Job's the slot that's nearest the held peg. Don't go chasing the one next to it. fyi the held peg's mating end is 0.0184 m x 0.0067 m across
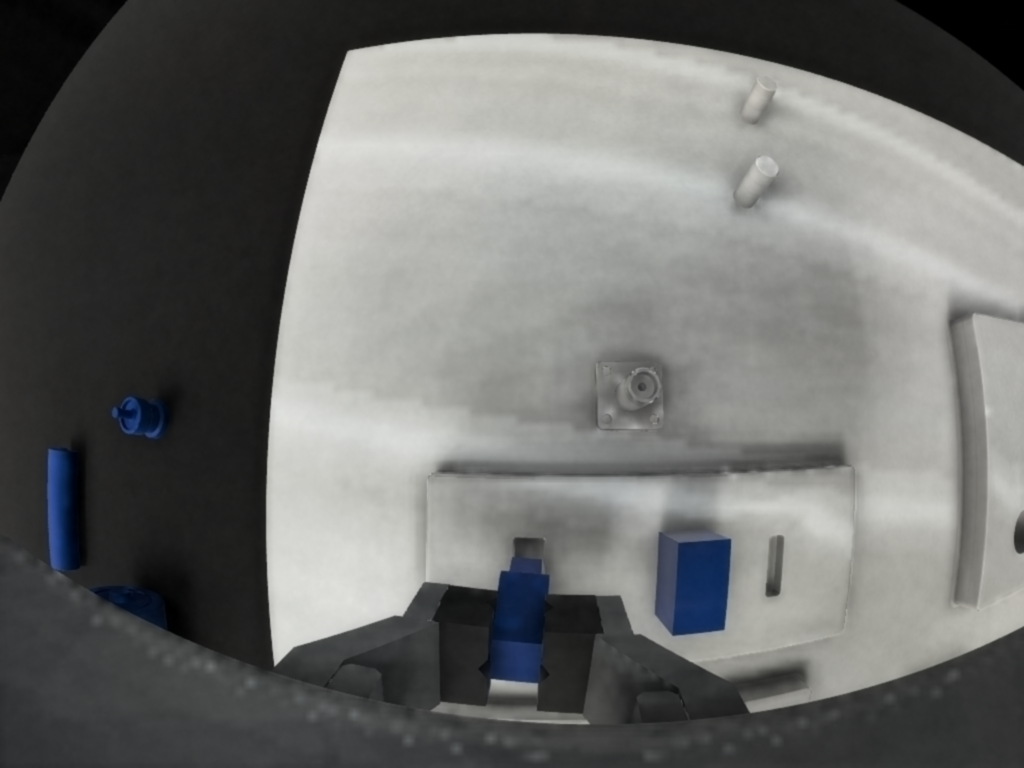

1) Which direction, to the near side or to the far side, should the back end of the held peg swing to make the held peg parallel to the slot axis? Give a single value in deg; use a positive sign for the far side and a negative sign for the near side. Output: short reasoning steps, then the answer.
If it were straight, the held peg would be seen about 16° from end-on
It's seen about 31° from end-on
Its back end leans 31 - 16 = 15° to the far side, so its leading end points to the near side
=> -15
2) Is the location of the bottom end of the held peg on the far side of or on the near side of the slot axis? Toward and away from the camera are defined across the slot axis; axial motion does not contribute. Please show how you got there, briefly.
Leading end at (524, 593), slot at (528, 577)
Gap along the axis ≈ 5.6 mm
Pushed straight in, it lands at (524, 586)
Its miss has a component of 9.8 px to the far side
Scale that way ≈ 3.95 px/mm
Offset = 9.8 / 3.95 = 2.5 mm
=> Far side
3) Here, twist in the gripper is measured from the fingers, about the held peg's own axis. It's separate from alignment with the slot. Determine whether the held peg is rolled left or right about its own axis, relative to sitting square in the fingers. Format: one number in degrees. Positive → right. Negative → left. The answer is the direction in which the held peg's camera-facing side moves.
1
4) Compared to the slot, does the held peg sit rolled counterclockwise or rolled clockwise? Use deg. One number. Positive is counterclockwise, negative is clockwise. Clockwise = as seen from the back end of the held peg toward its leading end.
-4
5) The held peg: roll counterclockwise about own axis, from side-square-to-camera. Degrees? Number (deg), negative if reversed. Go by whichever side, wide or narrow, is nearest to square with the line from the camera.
1
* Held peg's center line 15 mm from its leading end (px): (519, 630)
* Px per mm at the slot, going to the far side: 4.0
